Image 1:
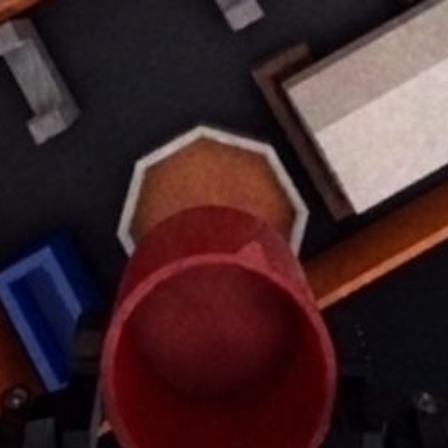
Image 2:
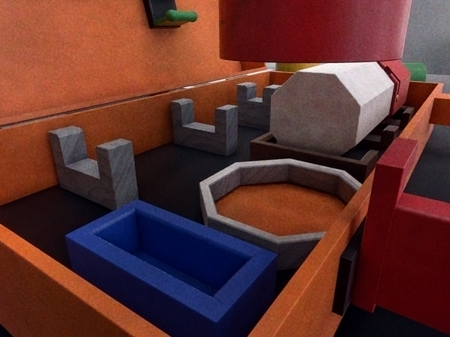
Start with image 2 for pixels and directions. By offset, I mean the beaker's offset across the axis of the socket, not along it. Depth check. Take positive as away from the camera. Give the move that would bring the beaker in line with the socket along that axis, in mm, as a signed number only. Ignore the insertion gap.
+5.1
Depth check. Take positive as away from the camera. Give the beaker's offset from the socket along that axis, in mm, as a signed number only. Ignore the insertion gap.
-5.1
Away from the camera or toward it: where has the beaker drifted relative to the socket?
Toward it
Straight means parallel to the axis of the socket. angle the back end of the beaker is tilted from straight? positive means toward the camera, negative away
-2°
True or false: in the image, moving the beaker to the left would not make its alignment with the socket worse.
True
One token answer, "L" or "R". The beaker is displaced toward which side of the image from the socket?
R
